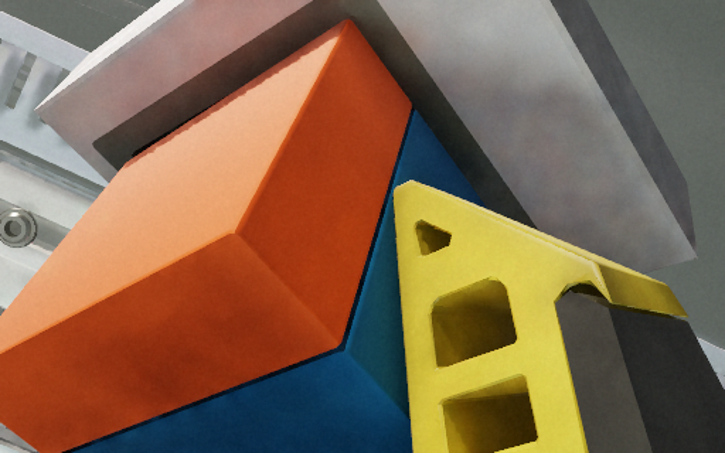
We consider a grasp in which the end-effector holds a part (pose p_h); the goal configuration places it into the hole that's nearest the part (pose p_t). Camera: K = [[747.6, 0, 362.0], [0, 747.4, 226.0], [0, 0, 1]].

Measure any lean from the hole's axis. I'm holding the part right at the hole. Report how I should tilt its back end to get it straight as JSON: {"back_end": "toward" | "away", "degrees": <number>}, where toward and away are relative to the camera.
{"back_end": "away", "degrees": 5}
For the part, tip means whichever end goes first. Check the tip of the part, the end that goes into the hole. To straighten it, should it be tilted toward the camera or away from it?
Toward the camera
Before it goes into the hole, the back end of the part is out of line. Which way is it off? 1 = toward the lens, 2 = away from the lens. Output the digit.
1
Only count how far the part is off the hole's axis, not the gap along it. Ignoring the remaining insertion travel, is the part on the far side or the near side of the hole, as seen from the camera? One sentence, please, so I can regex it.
It is on the near side.
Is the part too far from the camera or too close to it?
Too close to the camera, by 2.7 mm.
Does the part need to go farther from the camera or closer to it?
Farther from the camera, by 2.7 mm.
